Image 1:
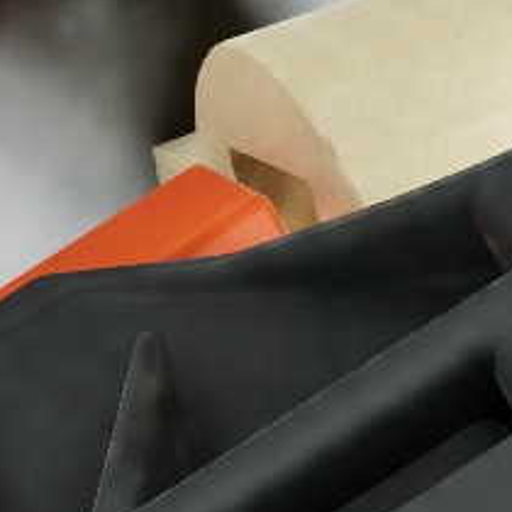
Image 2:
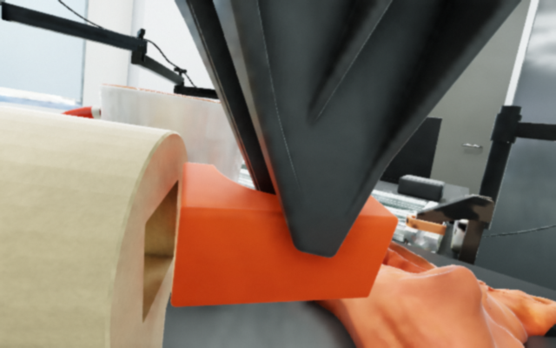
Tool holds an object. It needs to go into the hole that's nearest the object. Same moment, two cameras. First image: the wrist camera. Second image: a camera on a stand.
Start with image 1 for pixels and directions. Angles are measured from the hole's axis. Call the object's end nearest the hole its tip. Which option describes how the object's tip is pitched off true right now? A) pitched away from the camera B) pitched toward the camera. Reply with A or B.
B
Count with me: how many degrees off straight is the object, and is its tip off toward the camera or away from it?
6 degrees, toward the camera.
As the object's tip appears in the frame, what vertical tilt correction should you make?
Tip tilted down
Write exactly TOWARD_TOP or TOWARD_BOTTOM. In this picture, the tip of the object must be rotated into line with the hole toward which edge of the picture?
TOWARD_BOTTOM
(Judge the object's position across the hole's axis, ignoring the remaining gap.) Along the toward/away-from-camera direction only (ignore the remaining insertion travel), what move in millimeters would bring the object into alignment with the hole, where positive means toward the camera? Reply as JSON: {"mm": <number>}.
{"mm": -8.9}
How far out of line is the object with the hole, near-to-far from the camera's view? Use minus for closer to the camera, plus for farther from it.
-8.9 mm
